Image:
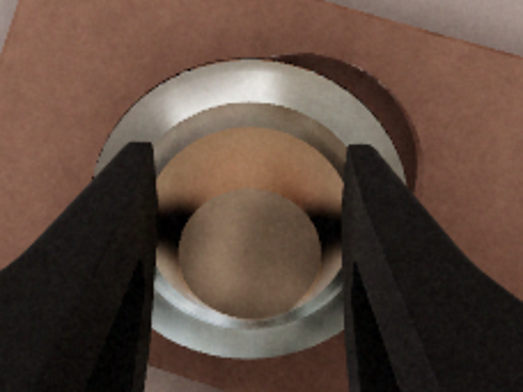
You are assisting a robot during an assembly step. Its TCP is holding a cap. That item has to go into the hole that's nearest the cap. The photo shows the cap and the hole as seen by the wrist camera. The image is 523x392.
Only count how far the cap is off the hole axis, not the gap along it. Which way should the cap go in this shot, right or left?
It should go right.
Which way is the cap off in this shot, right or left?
It's off to the left.
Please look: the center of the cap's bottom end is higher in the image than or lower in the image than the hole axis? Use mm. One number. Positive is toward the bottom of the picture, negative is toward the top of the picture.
0
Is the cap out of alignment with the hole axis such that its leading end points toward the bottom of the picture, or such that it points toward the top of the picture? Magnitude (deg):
up, 6 deg
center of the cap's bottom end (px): (248, 212)
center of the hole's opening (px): (298, 175)
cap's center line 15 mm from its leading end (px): (249, 242)
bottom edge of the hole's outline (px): (298, 294)
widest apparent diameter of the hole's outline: 250 px
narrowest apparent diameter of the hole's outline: 240 px
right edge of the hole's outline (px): (424, 173)
